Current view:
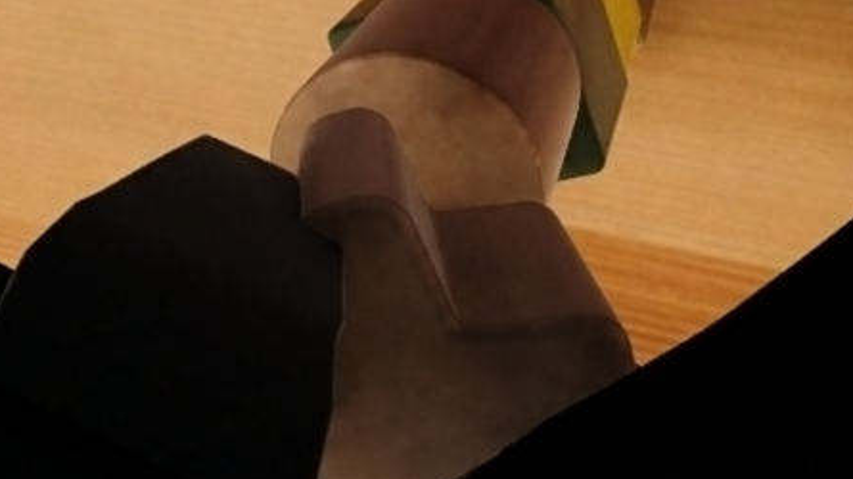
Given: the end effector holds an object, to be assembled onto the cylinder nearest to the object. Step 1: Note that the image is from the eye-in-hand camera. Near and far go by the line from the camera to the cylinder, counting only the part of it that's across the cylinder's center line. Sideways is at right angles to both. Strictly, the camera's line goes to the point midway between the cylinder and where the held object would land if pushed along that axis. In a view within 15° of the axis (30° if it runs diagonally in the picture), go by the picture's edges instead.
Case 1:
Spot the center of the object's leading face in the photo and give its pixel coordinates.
(385, 280)
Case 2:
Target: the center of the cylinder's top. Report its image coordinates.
(400, 191)
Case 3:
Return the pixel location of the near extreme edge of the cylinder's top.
(467, 74)
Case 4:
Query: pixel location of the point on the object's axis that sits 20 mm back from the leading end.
(399, 389)
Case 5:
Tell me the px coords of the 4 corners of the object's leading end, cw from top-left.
(331, 85), (588, 228), (433, 450), (191, 329)
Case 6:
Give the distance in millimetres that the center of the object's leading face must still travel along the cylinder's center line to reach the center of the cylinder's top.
14 mm
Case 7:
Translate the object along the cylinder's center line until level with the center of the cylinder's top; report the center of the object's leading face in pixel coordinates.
(424, 211)
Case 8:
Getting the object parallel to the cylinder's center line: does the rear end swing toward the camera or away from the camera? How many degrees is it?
away, 17°
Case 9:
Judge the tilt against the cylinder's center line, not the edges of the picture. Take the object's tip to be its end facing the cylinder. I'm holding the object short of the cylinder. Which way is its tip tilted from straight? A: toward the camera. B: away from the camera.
B
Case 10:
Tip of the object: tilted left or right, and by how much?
Left by 13°
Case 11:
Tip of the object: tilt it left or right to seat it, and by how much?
Right by 13°
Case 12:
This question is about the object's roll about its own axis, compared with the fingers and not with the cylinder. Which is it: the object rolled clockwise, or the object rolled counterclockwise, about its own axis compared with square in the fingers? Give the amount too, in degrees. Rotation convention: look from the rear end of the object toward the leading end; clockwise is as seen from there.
counterclockwise, 1°
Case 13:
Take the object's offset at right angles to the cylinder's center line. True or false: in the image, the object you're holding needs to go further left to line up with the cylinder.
True
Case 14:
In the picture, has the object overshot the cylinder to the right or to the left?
It has overshot to the right.
